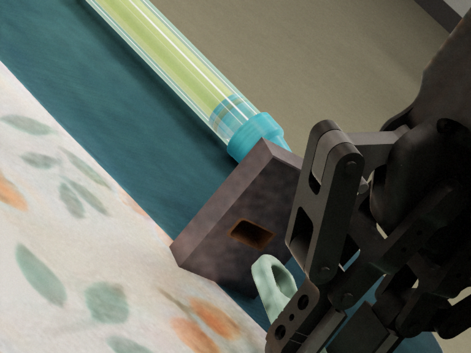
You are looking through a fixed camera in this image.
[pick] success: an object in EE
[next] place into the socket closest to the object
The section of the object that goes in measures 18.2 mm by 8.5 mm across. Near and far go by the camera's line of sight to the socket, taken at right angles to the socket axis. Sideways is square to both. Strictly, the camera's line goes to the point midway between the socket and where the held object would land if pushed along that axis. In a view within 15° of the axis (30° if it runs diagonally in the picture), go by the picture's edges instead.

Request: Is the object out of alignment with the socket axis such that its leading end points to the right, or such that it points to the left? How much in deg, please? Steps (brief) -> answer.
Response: Leading end at [264, 259]
20 mm back along its center line: [278, 291]
If it were straight, that would be at [280, 289]
The difference has a component of 2.8 px to the left
At about 2.32 px/mm, that's 2.8 / 2.32 = 1.2 mm
Its rear end leans asin(1.2 / 20) = 3° that way, so its leading end points to the right
Answer: 3 degrees right

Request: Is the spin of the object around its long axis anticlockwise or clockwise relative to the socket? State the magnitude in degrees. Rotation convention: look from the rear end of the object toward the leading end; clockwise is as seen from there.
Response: 1 degree anticlockwise

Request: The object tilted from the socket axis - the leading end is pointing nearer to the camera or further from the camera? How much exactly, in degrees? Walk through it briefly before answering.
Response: Leading end at [264, 259]
20 mm back along its center line: [278, 291]
If it were straight, that would be at [280, 289]
The difference has a component of 1.5 px further from the camera
At about 1.6 px/mm, that's 1.5 / 1.6 = 0.9 mm
Its rear end leans asin(0.9 / 20) = 3° that way, so its leading end points nearer to the camera
Answer: 3 degrees nearer
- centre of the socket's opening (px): [251, 234]
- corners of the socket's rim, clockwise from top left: [242, 218], [273, 233], [260, 249], [228, 234]
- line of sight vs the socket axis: 44 degrees
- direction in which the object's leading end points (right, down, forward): [-0.29, -0.64, 0.71]
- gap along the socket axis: 17.9 mm
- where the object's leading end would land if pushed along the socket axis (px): [251, 235]
